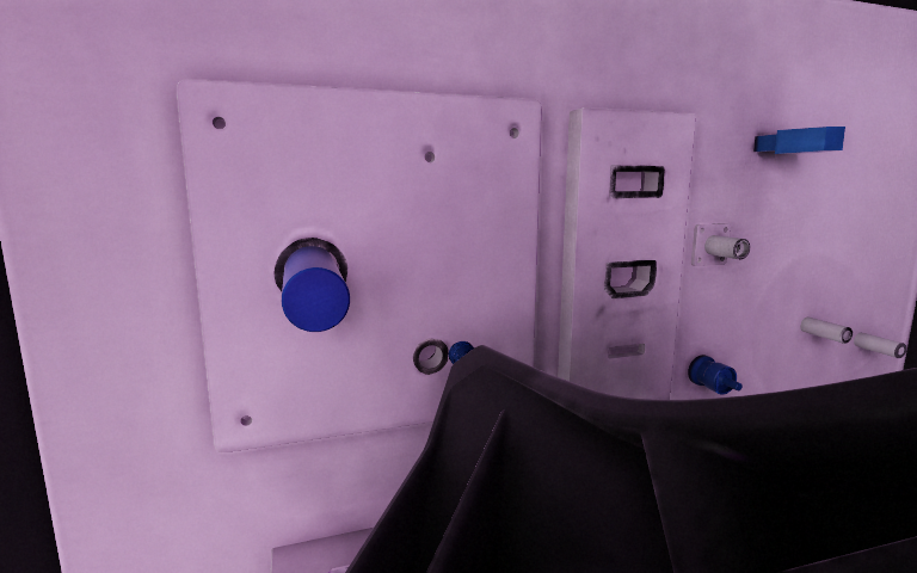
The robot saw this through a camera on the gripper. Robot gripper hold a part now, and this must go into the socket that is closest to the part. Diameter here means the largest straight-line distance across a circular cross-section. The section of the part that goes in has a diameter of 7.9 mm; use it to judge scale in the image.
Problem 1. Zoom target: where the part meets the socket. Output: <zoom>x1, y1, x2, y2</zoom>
<zoom>400, 270, 520, 390</zoom>
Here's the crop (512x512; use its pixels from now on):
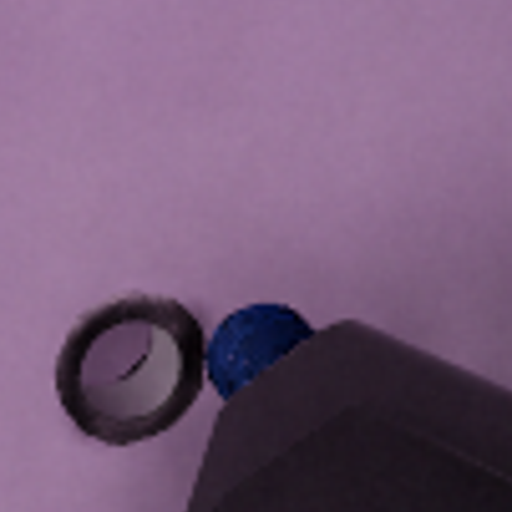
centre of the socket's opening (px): (131, 372)
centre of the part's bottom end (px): (258, 352)
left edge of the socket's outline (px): (79, 377)
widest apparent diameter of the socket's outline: 107 px
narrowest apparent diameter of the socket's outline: 96 px
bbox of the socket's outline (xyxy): [80, 321, 181, 422]
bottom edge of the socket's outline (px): (132, 422)
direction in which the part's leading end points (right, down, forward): [-0.29, -0.23, 0.93]
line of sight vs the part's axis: 27°
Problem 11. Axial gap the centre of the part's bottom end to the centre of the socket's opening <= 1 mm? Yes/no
no
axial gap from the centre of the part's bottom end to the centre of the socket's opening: 23 mm
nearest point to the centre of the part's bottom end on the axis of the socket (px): (214, 477)
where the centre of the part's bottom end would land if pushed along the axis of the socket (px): (169, 262)
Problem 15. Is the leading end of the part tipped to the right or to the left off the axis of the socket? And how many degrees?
Hard to tell from this view: probably between 21° left and 9° right. A closer look or another angle would help.
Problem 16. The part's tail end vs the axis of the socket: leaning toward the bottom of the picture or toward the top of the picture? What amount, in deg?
Hard to tell from this view: probably between 9° up and 21° down. A closer look or another angle would help.
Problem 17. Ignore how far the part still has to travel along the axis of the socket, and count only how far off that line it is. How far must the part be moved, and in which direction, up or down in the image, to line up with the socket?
9 mm down
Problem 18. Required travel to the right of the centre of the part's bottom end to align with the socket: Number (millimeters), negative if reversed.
-3
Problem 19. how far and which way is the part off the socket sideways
3 mm right
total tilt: 2°
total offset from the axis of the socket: 10 mm
